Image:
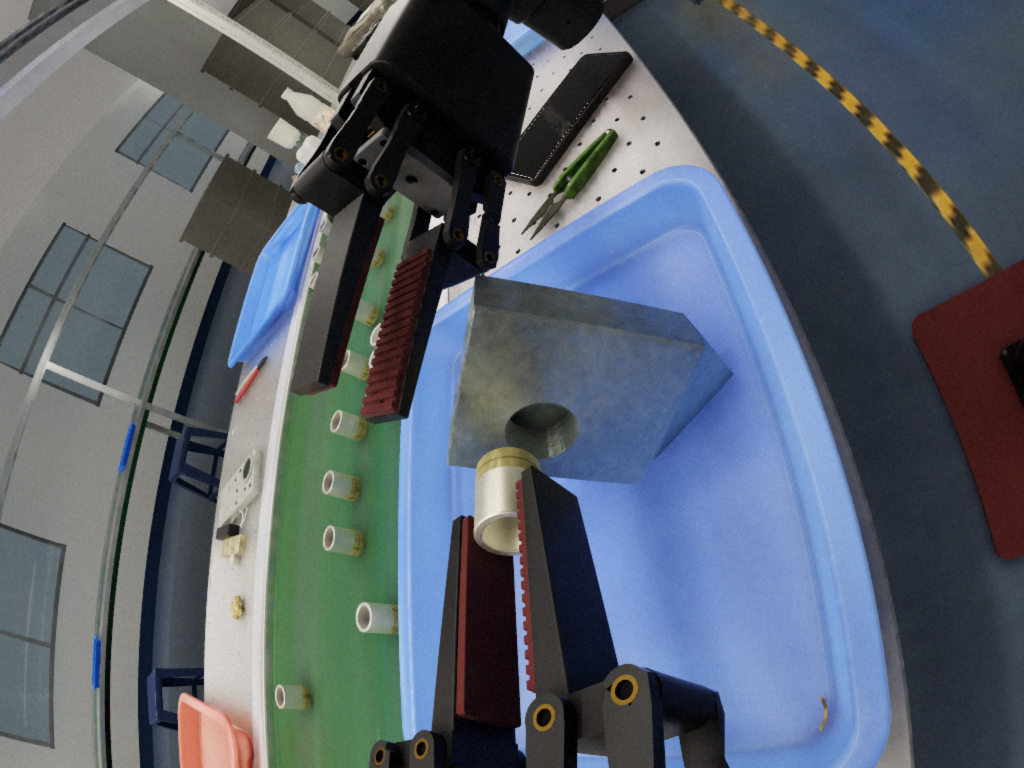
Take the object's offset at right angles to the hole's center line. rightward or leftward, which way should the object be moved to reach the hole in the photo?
rightward
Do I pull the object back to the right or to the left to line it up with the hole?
right
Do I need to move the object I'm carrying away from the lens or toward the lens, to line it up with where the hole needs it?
I need to move it toward the lens.
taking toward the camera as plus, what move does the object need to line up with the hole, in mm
+5 mm
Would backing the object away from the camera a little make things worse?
Yes
